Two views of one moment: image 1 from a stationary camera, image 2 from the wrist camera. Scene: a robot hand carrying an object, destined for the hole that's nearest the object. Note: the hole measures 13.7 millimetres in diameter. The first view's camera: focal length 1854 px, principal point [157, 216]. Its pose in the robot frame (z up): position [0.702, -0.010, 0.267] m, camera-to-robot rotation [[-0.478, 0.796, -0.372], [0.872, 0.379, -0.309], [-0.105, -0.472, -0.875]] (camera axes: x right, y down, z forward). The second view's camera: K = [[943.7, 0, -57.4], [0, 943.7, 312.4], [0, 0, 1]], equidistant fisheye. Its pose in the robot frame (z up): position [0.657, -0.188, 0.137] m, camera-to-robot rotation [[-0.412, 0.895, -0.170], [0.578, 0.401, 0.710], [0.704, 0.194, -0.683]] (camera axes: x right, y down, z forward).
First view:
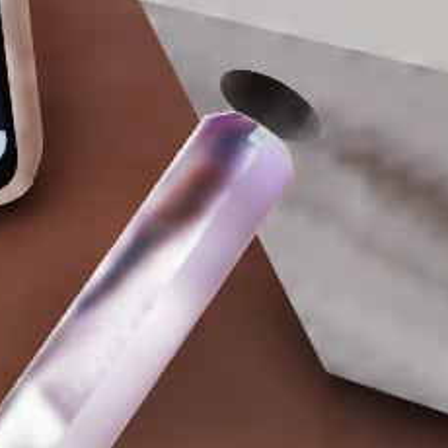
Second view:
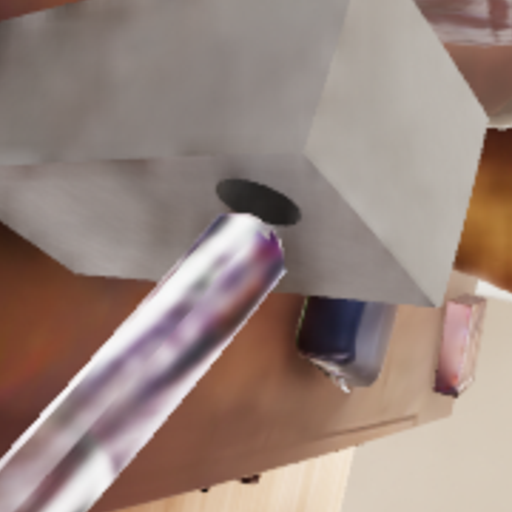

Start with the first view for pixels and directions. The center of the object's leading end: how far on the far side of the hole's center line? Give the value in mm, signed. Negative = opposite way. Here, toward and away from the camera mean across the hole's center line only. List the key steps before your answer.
The first view: leading end at [260, 130], hole at [270, 106]
The second view: leading end at [260, 232], hole at [258, 203]
Let g be the gap along the axis, d the offset away from the first view's camera, and s the offset to the right in the first view
s ≈ 0.5 mm
In the first view it looks 3.0 mm out along the axis: 0.89 g + 0.45 d = 3.0
In the second view it looks 1.8 mm across the axis (right is positive): -0.98 d + 0.18 s = 1.8
Solving: g = 4.3 mm, d = -1.7 mm
=> -1.7
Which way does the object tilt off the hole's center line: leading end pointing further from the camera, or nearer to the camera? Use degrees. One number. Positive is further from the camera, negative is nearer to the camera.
-18
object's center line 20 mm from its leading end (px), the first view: [165, 268]
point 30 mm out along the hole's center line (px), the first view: [151, 308]
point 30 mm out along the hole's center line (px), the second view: [188, 388]
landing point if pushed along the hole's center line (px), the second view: [268, 207]
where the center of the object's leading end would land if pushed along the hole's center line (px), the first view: [276, 102]
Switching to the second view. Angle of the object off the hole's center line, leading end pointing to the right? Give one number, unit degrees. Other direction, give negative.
18
